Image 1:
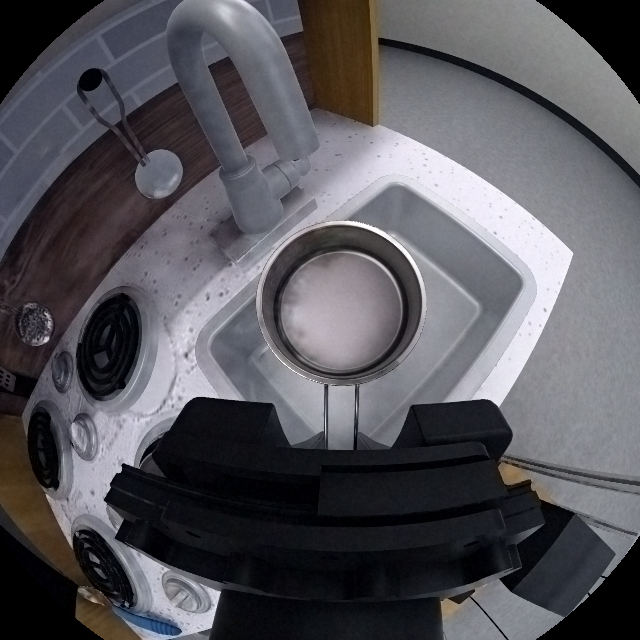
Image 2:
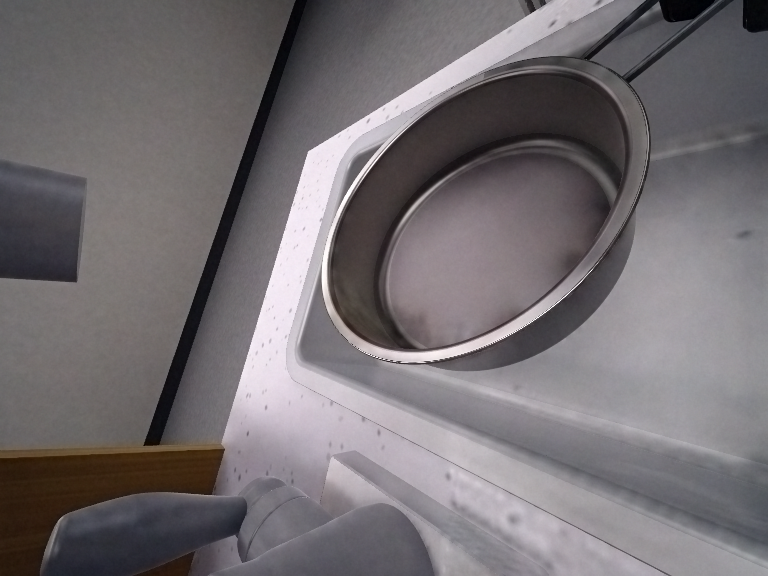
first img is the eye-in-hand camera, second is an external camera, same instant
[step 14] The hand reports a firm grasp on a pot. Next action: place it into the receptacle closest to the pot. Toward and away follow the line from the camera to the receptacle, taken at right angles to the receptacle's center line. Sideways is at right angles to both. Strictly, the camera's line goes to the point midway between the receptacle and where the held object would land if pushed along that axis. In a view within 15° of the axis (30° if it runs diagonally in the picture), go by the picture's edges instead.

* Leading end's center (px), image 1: (341, 308)
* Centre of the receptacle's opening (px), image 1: (379, 309)
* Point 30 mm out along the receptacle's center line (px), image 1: (383, 292)
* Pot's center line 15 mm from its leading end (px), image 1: (341, 302)
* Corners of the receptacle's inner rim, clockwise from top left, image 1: (202, 345), (395, 178), (528, 279), (338, 504)
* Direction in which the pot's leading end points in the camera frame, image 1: [0.07, 0.19, 0.98]
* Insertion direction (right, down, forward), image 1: [0.13, 0.32, 0.94]
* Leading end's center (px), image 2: (477, 248)
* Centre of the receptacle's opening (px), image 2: (458, 235)
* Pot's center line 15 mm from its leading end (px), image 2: (457, 225)
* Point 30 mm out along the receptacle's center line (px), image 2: (417, 205)
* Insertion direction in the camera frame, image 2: [0.70, 0.29, 0.65]
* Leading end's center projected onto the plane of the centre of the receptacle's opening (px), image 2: (502, 265)
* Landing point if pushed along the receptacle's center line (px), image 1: (342, 317)
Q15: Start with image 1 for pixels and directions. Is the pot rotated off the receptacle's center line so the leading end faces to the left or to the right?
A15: Left
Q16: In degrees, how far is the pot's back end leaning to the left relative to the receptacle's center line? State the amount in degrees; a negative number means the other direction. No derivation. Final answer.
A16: -4
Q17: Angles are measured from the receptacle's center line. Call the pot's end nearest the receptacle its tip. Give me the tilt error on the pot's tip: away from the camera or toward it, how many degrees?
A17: Away from the camera, 7°
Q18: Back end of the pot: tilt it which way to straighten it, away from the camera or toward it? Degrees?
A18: Away from the camera, 7°
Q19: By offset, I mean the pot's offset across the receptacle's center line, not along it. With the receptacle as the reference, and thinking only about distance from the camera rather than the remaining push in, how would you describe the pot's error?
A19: Closer to the camera than the target
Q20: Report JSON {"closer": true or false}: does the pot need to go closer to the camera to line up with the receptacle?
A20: {"closer": false}
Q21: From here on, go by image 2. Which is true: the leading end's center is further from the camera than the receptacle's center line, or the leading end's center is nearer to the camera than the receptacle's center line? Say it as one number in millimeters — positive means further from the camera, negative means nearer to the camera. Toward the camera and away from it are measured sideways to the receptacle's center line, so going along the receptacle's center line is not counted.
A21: -28.0
